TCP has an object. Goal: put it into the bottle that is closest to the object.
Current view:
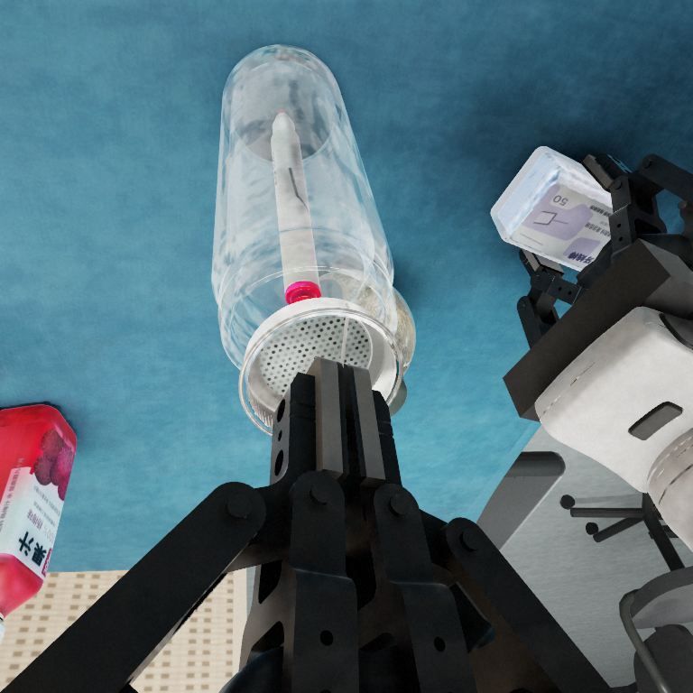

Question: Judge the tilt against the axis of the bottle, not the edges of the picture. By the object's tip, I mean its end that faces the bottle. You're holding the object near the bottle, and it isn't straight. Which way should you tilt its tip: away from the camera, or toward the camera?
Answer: toward
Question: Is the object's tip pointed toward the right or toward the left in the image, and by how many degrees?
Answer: Toward the left, 7°
